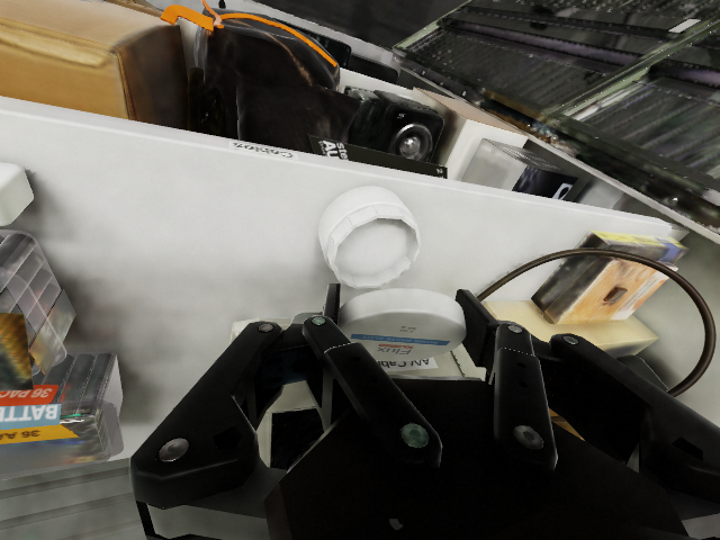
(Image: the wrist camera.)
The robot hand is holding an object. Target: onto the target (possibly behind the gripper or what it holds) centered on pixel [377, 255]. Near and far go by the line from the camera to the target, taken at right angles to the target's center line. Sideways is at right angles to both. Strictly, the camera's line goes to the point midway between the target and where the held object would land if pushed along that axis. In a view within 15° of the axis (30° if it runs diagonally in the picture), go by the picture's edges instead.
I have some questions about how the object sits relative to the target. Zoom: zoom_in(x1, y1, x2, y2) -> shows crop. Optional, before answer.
zoom_in(220, 140, 490, 410)
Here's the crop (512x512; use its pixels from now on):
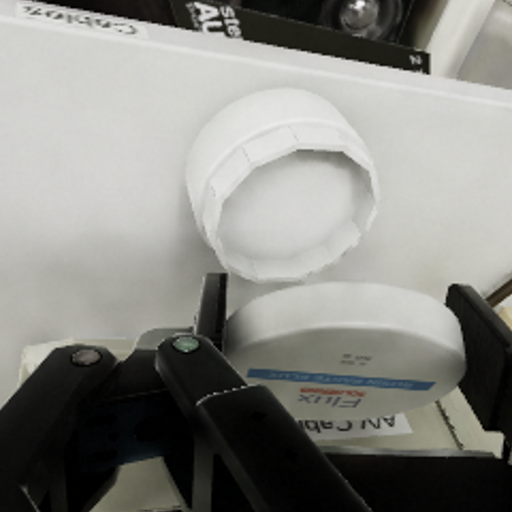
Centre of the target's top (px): x=297, y=219
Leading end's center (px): x=337, y=339
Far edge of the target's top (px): x=322, y=271
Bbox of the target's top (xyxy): [210, 143, 381, 283]
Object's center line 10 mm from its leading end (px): x=339, y=374
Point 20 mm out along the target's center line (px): x=319, y=262
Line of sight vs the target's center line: 45 deg
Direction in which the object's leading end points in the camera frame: [0.01, -0.82, 0.57]
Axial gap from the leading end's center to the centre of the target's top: 4.31 cm
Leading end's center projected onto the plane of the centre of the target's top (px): x=288, y=235
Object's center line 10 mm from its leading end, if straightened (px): x=351, y=368
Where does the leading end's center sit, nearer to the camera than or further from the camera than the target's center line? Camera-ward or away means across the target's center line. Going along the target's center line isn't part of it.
Further
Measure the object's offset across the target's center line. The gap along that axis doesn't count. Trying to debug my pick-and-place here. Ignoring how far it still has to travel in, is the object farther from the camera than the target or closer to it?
Farther
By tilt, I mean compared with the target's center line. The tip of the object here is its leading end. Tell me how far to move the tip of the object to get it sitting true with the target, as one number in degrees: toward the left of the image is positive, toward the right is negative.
20°
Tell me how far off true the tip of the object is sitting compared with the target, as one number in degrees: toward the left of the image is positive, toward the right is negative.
-20°
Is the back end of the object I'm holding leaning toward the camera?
No.
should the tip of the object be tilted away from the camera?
yes
